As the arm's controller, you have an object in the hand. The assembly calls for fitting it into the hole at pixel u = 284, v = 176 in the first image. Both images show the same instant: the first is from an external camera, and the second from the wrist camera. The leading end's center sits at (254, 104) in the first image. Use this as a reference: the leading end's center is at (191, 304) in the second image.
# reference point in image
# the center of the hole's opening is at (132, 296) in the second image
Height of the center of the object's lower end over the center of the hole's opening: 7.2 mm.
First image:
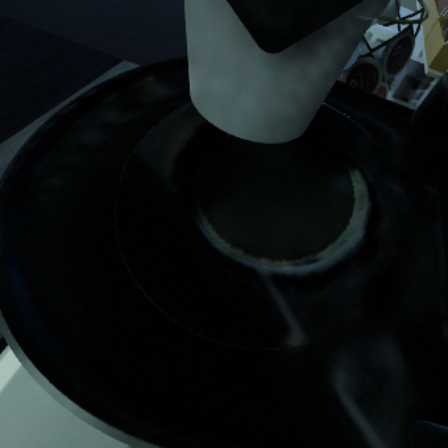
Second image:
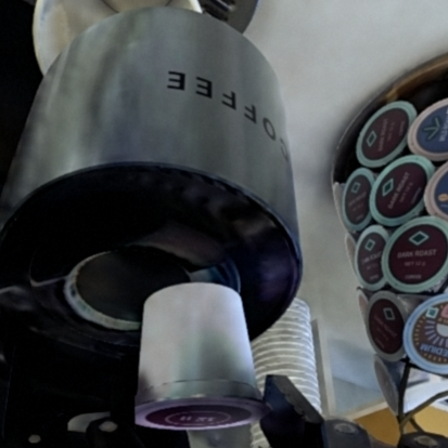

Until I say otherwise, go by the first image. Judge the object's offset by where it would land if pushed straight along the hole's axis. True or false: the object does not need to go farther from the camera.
True

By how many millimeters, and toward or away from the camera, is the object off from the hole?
21.0 mm away from the camera.

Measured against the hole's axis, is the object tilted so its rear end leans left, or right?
right

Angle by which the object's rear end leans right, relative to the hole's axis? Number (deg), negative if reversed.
+7.7

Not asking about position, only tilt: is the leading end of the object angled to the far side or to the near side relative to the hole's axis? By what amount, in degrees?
near side, 7.2°
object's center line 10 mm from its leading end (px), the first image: (261, 76)
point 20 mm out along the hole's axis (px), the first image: (298, 130)
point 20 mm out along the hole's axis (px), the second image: (128, 338)
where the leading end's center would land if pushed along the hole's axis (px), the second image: (192, 289)
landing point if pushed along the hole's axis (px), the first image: (253, 120)

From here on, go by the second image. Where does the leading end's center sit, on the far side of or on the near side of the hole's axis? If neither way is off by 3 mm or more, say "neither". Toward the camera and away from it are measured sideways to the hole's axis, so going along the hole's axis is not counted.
near side

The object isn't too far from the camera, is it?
No, it isn't.

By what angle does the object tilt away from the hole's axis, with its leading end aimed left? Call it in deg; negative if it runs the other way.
+5.0

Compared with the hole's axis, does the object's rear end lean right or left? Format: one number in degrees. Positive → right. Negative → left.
+5.0
